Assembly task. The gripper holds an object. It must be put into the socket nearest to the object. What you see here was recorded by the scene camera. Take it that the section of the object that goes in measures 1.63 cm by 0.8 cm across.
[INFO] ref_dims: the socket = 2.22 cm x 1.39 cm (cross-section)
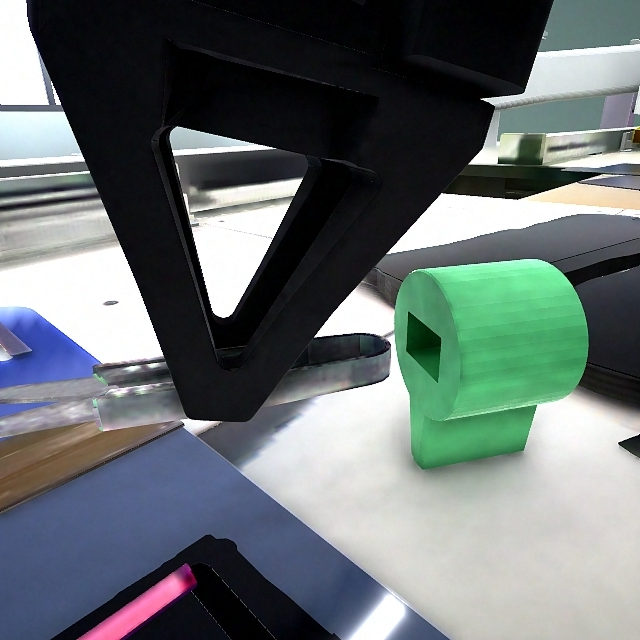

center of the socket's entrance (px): (422, 345)
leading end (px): (389, 353)
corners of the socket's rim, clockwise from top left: (408, 310), (441, 338), (438, 383), (406, 351)
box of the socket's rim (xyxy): [406, 310, 441, 383]
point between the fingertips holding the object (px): (216, 394)
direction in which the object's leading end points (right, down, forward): [0.97, -0.12, 0.21]
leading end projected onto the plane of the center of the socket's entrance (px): (441, 346)

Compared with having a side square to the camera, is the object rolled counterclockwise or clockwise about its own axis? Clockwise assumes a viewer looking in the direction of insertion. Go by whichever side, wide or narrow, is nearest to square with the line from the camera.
clockwise

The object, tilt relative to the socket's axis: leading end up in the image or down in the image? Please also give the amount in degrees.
0 deg

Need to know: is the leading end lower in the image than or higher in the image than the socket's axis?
lower

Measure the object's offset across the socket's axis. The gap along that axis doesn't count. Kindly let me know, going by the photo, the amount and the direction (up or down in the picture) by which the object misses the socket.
Down, 1.2 mm

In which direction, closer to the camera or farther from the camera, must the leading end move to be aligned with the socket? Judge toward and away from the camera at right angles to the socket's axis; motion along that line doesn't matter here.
farther

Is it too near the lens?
Yes

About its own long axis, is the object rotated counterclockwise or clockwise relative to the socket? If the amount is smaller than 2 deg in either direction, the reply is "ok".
ok
